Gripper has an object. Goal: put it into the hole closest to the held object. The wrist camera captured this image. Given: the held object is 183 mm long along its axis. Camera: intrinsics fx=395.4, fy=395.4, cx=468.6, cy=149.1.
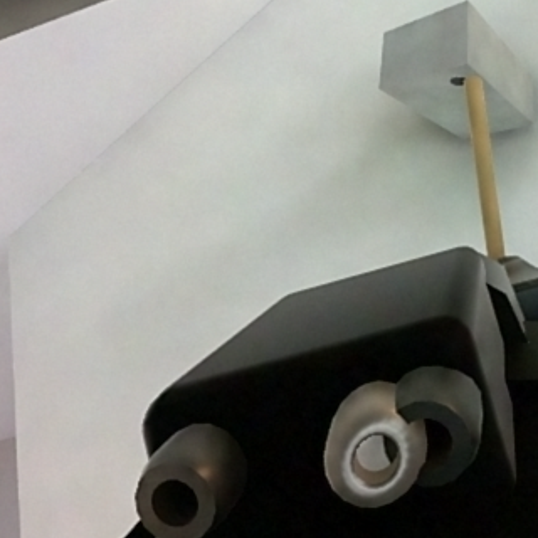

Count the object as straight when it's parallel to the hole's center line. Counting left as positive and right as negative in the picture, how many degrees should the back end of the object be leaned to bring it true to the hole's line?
7°

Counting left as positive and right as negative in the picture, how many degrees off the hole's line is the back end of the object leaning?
-7°

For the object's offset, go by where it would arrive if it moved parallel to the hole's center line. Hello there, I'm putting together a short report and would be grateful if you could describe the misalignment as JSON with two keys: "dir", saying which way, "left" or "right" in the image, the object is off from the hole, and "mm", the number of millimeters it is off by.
{"dir": "right", "mm": 5.4}

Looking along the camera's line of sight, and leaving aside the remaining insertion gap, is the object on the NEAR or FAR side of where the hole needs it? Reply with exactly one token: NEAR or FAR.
NEAR

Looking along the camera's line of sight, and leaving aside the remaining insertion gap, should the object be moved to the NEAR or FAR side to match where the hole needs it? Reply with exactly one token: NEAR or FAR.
FAR
